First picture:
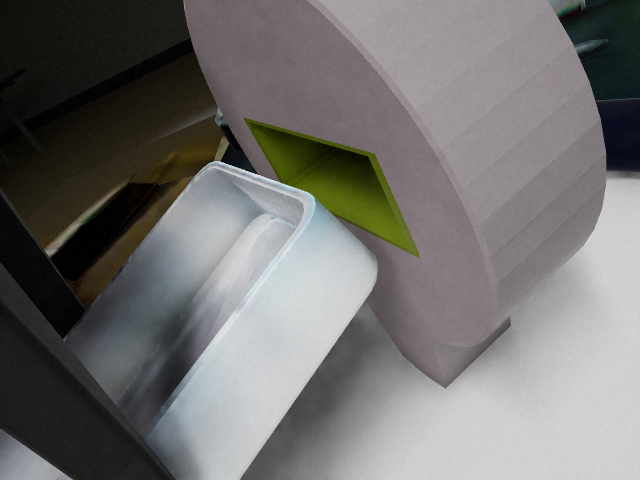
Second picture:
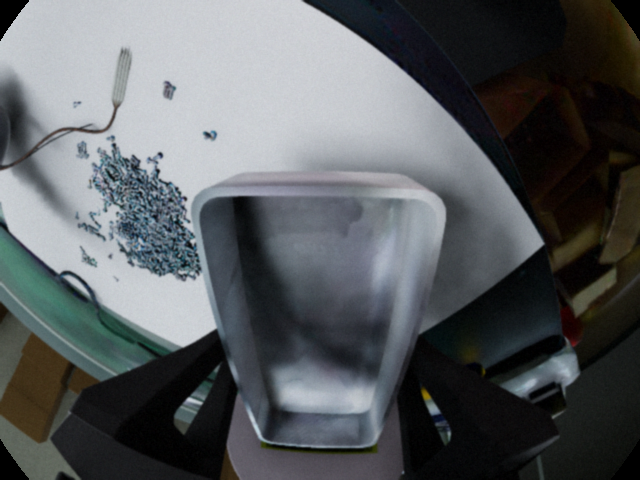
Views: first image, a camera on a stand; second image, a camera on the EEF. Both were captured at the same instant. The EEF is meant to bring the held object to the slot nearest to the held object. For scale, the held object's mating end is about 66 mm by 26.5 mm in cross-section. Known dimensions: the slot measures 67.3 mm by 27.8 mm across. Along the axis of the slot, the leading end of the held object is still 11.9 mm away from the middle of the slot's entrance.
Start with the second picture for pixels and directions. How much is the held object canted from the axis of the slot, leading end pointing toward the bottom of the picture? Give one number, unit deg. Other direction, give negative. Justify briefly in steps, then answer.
Leading end at [318, 429]
50 mm back along its center line: [318, 384]
If it were straight, that would be at [324, 411]
The difference has a component of 27.4 px toward the top of the picture
At about 1.99 px/mm, that's 27.4 / 1.99 = 13.8 mm
Its rear end leans asin(13.8 / 50) = 16° that way, so its leading end points toward the bottom of the picture
Answer: 16
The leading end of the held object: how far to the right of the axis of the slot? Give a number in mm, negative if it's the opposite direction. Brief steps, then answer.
Leading end at [318, 429], slot at [320, 431]
Gap along the axis ≈ 11.9 mm
Pushed straight in, it lands at [317, 431]
Its miss has a component of 3.1 px to the left
Scale that way ≈ 1.56 px/mm
Offset = 3.1 / 1.56 = 2.0 mm
Answer: -2.0
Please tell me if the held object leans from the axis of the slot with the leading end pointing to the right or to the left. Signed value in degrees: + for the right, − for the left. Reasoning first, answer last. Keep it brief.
Leading end at [318, 429]
50 mm back along its center line: [318, 384]
If it were straight, that would be at [324, 411]
The difference has a component of 5.4 px to the left
At about 2.21 px/mm, that's 5.4 / 2.21 = 2.4 mm
Its rear end leans asin(2.4 / 50) = 3° that way, so its leading end points to the right
Answer: 3
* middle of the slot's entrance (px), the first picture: [318, 177]
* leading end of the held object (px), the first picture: [288, 203]
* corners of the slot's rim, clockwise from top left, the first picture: [248, 122], [368, 156], [411, 250], [288, 190]
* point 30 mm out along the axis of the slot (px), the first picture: [233, 241]
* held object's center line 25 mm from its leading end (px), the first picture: [233, 278]
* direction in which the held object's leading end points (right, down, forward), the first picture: [0.58, -0.80, 0.14]
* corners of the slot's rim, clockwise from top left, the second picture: [271, 408], [371, 413], [372, 451], [265, 446]
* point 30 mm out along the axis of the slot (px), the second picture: [323, 423]
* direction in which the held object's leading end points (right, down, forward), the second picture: [0.00, 0.92, 0.39]
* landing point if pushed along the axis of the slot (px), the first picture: [321, 178]
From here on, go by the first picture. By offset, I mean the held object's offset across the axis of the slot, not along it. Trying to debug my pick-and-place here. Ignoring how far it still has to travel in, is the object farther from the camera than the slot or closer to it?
Closer
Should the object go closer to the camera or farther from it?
Farther
